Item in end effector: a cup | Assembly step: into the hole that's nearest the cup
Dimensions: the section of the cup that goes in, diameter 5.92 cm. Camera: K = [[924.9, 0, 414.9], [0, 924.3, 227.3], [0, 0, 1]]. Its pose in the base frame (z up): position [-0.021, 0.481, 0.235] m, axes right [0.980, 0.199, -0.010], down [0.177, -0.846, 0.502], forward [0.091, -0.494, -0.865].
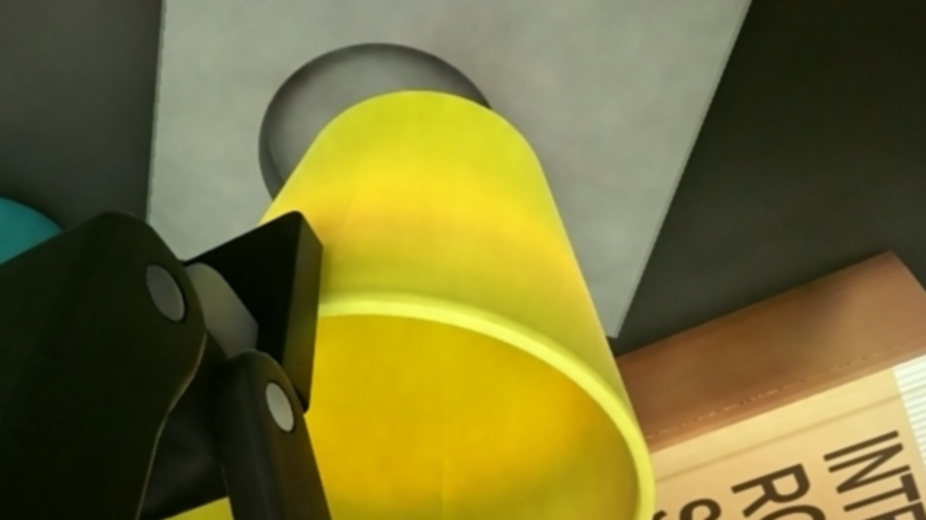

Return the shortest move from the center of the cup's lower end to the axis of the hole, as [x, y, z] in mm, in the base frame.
[-10.3, -1.7, 0.0]

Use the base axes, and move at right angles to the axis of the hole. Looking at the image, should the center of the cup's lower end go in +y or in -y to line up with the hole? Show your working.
Move right ≈ -10.5 mm, along [0.99, 0.15, 0.00]
Move away from the camera ≈ 0.2 mm, along [0.15, -0.99, 0.00]
y: -10.5 × 0.15 + 0.2 × -0.99 = -1.8 mm
Answer: -y

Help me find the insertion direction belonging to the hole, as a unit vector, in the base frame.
[0.00, 0.00, -1.00]

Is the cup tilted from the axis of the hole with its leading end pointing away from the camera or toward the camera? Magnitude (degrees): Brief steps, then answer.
If it were straight, the cup would be seen about 28° from end-on
It's seen about 33° from end-on
Its tail end leans 33 - 28 = 5° away from the camera, so its leading end points toward the camera
Answer: toward, 5°

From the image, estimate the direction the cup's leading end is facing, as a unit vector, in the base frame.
[0.05, 0.08, -1.00]

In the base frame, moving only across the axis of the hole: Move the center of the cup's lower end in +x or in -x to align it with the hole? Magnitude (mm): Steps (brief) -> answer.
Move right ≈ -10.5 mm, along [0.99, 0.15, 0.00]
Move away from the camera ≈ 0.2 mm, along [0.15, -0.99, 0.00]
x: -10.5 × 0.99 + 0.2 × 0.15 = -10.4 mm
Answer: -x, 10.4 mm

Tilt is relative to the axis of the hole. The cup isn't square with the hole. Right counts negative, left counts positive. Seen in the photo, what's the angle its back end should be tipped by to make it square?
-3°

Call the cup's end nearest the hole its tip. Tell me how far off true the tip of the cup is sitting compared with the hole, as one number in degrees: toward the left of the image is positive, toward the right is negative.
-3°
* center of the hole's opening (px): [380, 158]
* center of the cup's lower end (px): [423, 197]
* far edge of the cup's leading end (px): [416, 292]
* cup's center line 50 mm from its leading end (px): [404, 343]
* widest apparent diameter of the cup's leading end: 244 px
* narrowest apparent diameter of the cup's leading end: 202 px
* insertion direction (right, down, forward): [0.01, -0.50, 0.86]
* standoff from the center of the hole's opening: 19.0 mm
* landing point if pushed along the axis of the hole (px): [423, 160]
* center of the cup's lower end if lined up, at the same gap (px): [377, 195]
